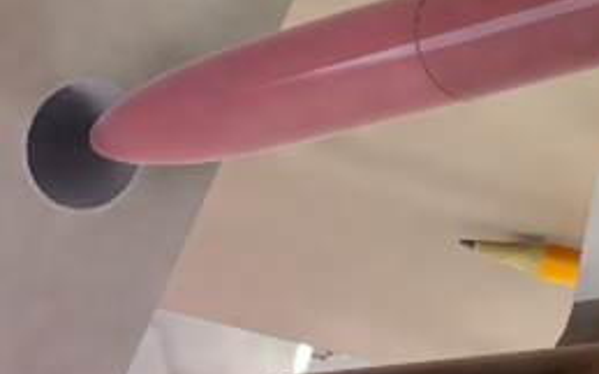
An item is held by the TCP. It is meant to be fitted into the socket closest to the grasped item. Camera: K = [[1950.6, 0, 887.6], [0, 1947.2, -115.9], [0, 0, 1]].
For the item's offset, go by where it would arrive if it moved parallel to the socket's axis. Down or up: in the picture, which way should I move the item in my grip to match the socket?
down
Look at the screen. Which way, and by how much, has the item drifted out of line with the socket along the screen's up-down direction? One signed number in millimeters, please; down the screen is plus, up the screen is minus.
-1 mm
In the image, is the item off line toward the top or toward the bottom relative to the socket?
Toward the top
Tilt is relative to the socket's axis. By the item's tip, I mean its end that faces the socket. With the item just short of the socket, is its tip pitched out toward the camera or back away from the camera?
Back away from the camera
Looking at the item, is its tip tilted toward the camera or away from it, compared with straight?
away
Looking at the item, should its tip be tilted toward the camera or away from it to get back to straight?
toward
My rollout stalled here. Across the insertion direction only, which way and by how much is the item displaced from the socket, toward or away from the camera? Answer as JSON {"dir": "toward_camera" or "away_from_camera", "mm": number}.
{"dir": "toward_camera", "mm": 2}
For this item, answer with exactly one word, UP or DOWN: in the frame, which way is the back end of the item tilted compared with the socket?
UP
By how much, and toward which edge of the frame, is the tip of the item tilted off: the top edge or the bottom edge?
7.8° toward the bottom edge
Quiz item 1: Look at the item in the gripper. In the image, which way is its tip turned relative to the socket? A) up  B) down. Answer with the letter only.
B
